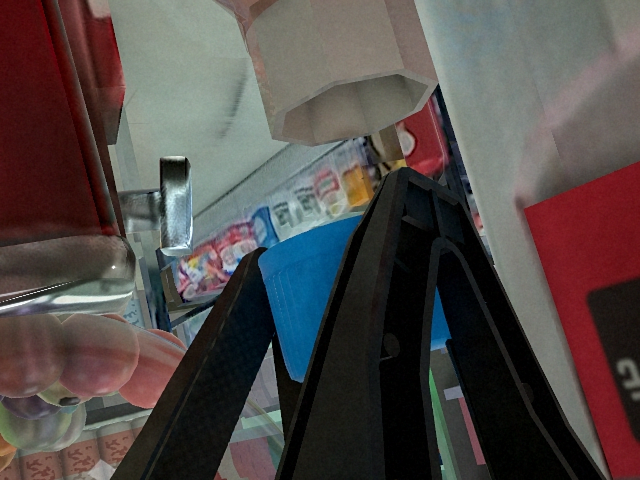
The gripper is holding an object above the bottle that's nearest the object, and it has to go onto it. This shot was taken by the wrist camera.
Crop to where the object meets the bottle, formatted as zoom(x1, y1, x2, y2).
zoom(190, 0, 510, 320)
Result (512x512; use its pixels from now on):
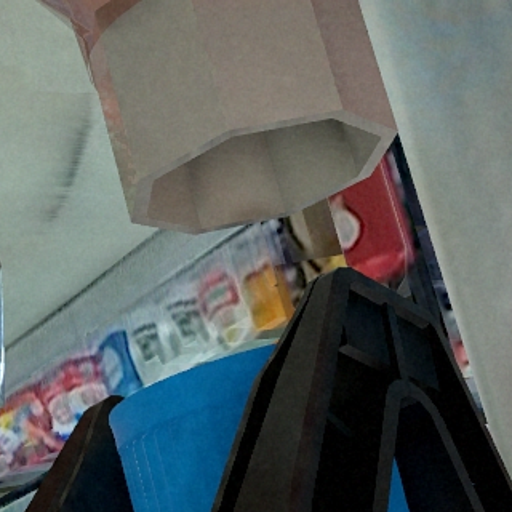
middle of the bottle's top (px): (261, 178)
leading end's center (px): (263, 382)
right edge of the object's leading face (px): (418, 340)
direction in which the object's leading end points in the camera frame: [-0.24, -0.95, 0.20]
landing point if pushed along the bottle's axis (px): (223, 231)

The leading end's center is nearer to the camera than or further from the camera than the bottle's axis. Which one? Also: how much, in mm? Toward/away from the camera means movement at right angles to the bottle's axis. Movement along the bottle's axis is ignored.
further, 12 mm

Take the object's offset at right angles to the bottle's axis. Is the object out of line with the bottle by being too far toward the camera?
No

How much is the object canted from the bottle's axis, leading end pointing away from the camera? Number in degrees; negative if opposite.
0.2

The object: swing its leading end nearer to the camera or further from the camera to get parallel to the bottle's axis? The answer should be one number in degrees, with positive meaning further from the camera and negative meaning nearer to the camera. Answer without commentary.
-0.2
